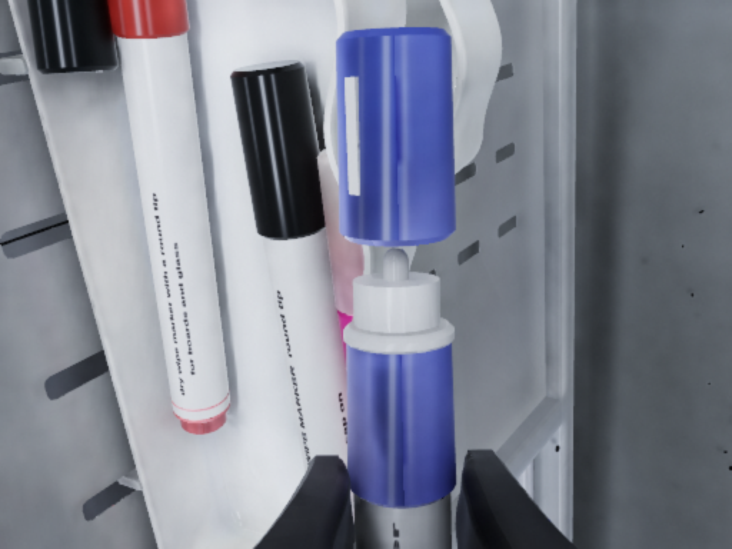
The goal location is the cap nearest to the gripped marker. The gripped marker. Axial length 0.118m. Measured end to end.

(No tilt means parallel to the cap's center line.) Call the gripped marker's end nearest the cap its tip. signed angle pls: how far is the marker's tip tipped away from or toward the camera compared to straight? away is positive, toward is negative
+4.3°

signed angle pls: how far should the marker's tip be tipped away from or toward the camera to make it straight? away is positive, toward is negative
-4.3°
